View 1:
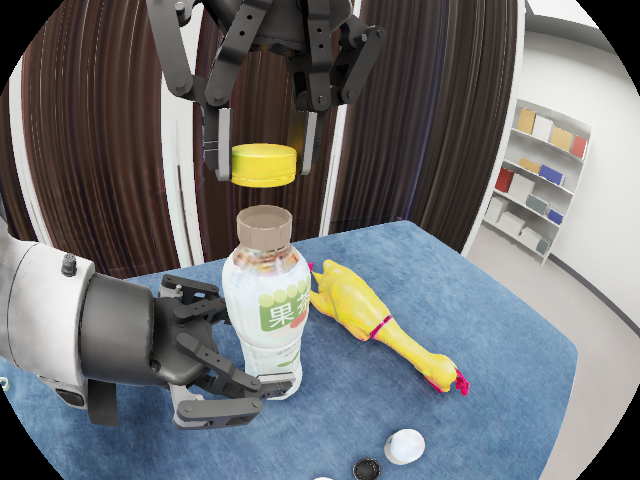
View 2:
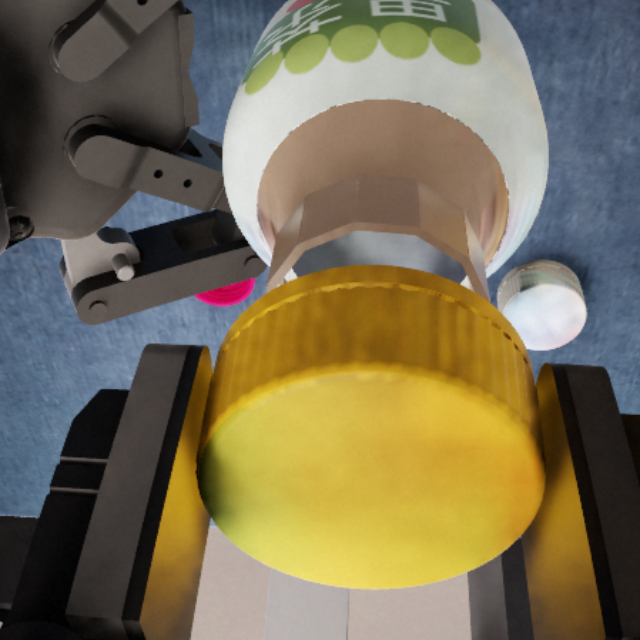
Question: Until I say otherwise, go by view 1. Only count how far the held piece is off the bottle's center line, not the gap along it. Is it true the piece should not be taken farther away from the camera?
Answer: Yes
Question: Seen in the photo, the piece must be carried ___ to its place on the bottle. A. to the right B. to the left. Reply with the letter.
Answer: A
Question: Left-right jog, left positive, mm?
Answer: -2.5 mm
